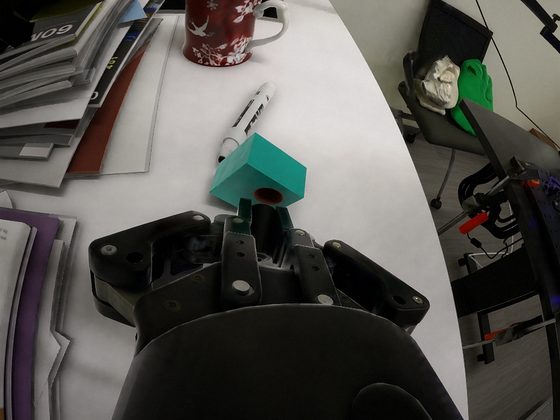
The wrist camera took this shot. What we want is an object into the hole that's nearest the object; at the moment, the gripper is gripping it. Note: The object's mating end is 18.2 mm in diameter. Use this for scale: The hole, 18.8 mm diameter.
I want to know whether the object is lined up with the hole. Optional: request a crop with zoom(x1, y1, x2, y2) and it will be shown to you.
zoom(220, 180, 320, 280)
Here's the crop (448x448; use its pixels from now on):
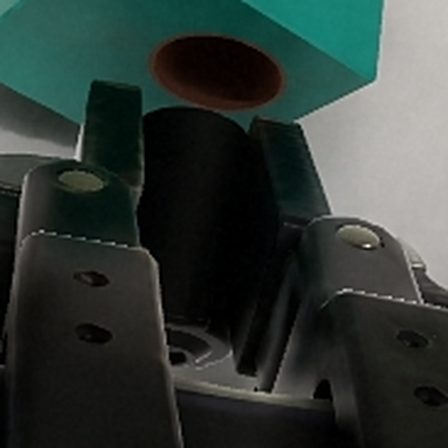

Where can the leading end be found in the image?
(192, 133)

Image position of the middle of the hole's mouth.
(217, 74)

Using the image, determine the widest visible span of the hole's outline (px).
130

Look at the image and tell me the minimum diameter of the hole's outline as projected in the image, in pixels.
70

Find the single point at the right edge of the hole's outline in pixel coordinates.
(281, 86)

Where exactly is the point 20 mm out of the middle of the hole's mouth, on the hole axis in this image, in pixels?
(195, 195)

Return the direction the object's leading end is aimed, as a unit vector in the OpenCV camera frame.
[0.09, -0.87, 0.48]

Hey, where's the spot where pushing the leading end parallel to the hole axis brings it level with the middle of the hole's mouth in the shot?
(201, 88)

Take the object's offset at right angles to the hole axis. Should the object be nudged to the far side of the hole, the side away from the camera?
No

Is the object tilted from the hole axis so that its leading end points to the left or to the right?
left

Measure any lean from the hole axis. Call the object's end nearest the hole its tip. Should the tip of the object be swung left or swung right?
It should be swung right.

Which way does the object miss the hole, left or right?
left

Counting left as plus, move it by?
-2 mm

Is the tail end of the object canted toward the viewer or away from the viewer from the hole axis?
away
